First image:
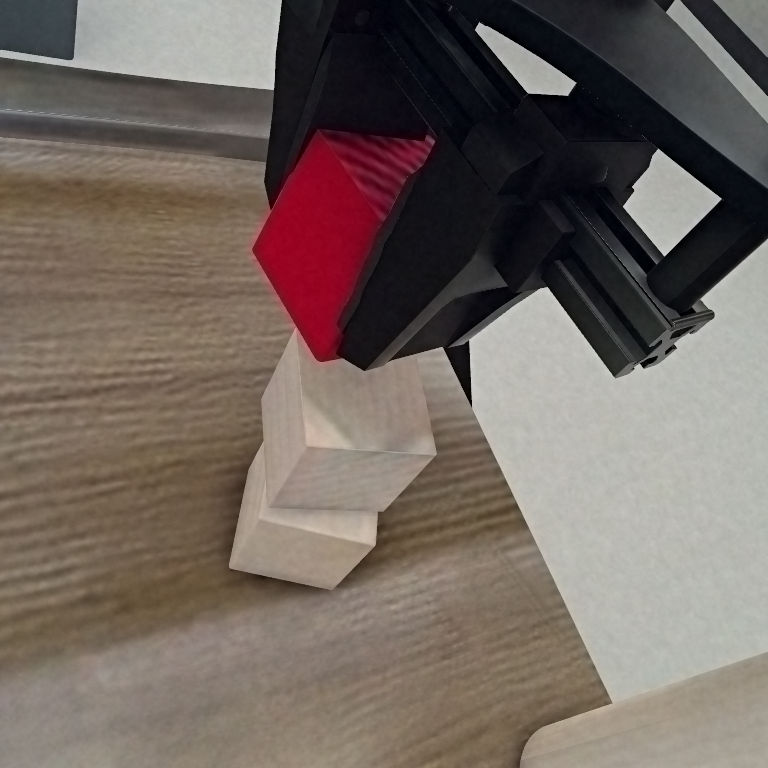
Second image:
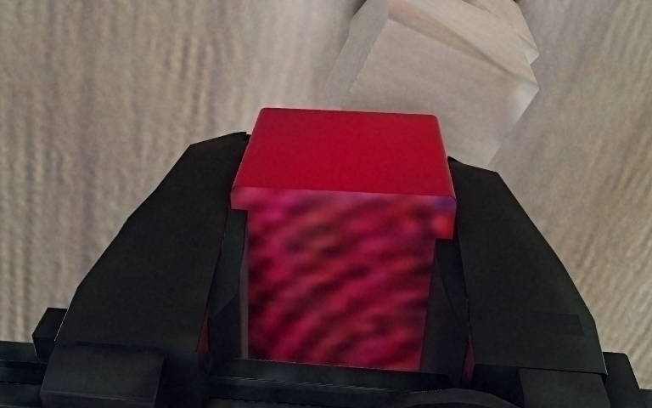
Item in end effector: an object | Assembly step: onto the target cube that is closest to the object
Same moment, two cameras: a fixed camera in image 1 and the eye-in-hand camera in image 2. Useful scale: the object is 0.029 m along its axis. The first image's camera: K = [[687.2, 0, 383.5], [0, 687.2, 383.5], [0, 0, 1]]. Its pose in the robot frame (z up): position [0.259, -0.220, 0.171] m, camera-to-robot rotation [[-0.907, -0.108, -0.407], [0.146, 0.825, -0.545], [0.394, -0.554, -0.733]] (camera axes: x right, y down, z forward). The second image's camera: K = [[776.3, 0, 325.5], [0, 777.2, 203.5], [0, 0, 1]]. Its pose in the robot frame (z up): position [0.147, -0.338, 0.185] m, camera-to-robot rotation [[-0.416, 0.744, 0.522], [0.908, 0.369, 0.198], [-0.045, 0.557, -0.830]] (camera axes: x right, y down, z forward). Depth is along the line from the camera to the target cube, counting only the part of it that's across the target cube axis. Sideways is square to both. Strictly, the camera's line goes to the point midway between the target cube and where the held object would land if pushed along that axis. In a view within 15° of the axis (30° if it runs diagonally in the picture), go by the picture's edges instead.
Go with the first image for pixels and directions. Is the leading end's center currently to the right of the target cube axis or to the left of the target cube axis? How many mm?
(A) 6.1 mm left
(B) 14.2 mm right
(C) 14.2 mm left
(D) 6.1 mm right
C
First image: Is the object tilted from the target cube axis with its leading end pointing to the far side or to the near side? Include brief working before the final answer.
Leading end at (341, 297)
10 mm back along its center line: (364, 262)
If it were straight, that would be at (359, 263)
The difference has a component of 3.2 px to the far side
At about 3.39 px/mm, that's 3.2 / 3.39 = 0.9 mm
Its tail end leans asin(0.9 / 10) = 5° that way, so its leading end points to the near side
=> Near side
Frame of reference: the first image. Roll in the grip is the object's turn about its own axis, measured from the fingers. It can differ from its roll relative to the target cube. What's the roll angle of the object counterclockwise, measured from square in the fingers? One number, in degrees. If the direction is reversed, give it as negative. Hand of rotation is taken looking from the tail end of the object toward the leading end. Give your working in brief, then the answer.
Across its leading end, its midline runs from (308, 245) to (376, 352)
Square in the fingers, that would run from (310, 245) to (374, 353)
So it's rolled about 2° counterclockwise
=> 2
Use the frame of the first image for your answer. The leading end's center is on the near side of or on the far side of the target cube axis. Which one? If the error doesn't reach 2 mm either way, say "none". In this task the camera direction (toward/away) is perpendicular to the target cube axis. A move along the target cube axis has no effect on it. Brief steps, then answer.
The first image: leading end at (341, 297), target cube at (366, 388)
The second image: leading end at (345, 191), target cube at (425, 123)
Let g be the gap along the axis, d the offset away from the first image's camera, and s the offset to the right in the first image
s ≈ -14.2 mm
In the first image it looks 12.4 mm out along the axis: 0.66 g + 0.74 d + 0.05 s = 12.4
In the second image it looks 9.4 mm out along the axis: 0.47 g - 0.81 d - 0.36 s = 9.4
Solving: g = 15.6 mm, d = 3.8 mm
=> Far side
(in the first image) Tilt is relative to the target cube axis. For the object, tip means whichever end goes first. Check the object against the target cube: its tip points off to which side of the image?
Left
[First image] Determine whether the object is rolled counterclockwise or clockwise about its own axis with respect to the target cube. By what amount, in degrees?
Counterclockwise, 23°
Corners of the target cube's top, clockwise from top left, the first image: (294, 324), (415, 342), (439, 454), (306, 444)
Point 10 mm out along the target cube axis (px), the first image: (384, 362)
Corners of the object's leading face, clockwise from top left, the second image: (259, 106), (438, 114), (423, 269), (261, 261)
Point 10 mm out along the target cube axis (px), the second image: (428, 151)
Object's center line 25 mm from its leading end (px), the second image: (340, 272)
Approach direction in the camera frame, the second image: [0.05, -0.56, 0.83]
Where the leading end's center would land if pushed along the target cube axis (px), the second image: (347, 145)
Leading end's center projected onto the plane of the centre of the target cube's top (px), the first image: (316, 343)
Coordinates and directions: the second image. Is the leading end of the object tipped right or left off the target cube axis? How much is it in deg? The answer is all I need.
0°
